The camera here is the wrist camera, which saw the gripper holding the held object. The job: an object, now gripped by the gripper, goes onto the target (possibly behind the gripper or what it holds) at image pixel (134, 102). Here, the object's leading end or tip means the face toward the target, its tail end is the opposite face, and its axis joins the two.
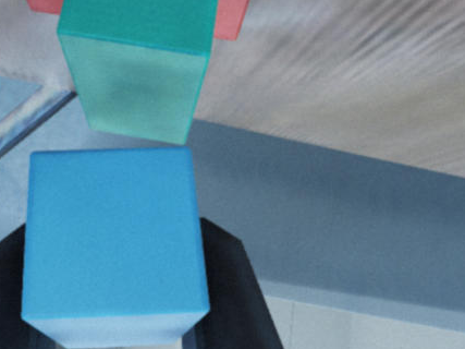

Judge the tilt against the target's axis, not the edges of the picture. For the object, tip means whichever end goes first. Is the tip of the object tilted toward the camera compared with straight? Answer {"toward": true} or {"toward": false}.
{"toward": false}
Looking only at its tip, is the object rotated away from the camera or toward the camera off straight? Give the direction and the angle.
Away from the camera, 12°
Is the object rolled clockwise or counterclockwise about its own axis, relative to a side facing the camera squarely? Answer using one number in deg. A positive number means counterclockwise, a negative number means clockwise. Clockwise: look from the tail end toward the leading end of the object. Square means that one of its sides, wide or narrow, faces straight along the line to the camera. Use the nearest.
1
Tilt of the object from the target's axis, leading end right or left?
left
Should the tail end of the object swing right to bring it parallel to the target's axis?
no
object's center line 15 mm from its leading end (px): x=116, y=271
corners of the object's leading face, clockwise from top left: x=28, y=148, x=192, y=143, x=166, y=238, x=66, y=242
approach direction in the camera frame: [0.17, -0.95, 0.27]
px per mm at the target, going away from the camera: 1.5
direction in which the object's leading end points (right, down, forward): [-0.05, -0.89, 0.44]
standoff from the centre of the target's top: 25.5 mm
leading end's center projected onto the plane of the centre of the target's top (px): x=134, y=102
